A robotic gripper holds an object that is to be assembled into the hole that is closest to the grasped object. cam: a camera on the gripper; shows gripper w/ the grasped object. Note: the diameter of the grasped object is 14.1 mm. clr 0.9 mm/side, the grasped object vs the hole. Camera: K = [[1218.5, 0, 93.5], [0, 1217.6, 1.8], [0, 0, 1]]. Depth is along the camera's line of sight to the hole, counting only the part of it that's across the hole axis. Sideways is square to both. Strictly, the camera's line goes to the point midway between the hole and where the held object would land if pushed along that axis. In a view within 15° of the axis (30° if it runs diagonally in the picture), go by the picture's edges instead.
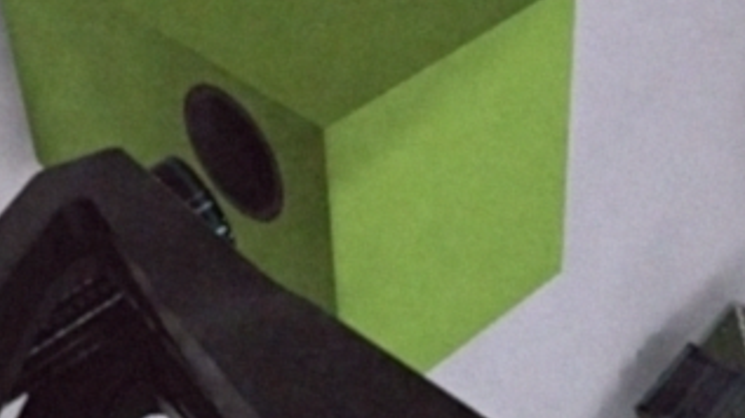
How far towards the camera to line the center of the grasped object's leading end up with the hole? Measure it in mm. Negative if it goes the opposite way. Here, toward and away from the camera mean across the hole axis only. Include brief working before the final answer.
Leading end at (204, 203), hole at (231, 153)
Gap along the axis ≈ 8.2 mm
Pushed straight in, it lands at (258, 171)
Its miss has a component of 13.3 px nearer to the camera
Scale that way ≈ 3.84 px/mm
Offset = 13.3 / 3.84 = 3.5 mm
Answer: -3.5
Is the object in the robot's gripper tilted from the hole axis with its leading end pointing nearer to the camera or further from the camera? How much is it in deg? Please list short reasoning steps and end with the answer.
If it were straight, the object would be seen about 65° from end-on
It's seen about 76° from end-on
Its rear end leans 76 - 65 = 11° further from the camera, so its leading end points nearer to the camera
Answer: Nearer, 11°
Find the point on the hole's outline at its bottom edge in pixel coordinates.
(266, 210)
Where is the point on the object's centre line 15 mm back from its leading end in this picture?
(95, 272)
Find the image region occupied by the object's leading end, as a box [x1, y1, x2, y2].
[170, 151, 240, 256]
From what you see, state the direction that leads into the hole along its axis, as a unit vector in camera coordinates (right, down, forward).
[0.82, -0.40, 0.42]
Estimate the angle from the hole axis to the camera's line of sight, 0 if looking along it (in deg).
63°
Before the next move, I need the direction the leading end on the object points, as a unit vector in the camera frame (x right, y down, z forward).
[0.84, -0.48, 0.24]
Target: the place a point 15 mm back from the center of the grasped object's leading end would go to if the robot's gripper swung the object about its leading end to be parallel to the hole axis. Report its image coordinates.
(99, 267)
